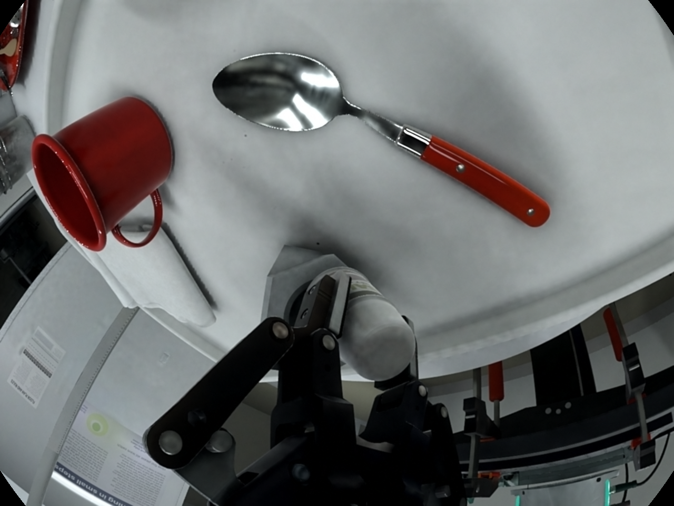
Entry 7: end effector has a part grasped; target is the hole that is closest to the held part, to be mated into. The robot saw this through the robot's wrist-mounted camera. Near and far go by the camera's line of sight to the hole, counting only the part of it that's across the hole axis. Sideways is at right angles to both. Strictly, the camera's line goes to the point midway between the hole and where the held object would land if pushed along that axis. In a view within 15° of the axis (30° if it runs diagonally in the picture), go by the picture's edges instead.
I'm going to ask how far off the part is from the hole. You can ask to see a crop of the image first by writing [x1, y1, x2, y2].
[240, 200, 470, 430]
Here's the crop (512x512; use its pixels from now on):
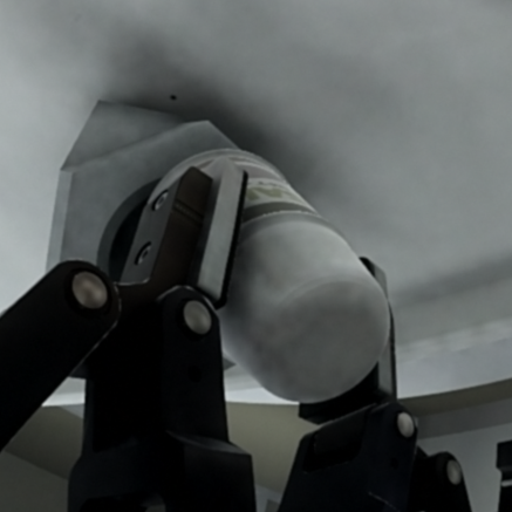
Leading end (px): (221, 227)
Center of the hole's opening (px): (186, 265)
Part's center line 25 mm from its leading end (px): (249, 258)
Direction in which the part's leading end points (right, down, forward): [-0.27, -0.14, 0.95]
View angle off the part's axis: 25°
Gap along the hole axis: 5 mm
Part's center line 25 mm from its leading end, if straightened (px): (260, 239)
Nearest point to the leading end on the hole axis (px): (193, 268)
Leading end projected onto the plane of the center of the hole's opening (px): (214, 225)
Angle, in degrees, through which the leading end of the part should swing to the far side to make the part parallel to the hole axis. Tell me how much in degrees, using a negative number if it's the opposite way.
-2
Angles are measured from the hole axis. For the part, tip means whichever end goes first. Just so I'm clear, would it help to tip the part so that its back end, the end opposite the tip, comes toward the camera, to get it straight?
No
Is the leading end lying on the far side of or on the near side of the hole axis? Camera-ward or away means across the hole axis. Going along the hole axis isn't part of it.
Far side
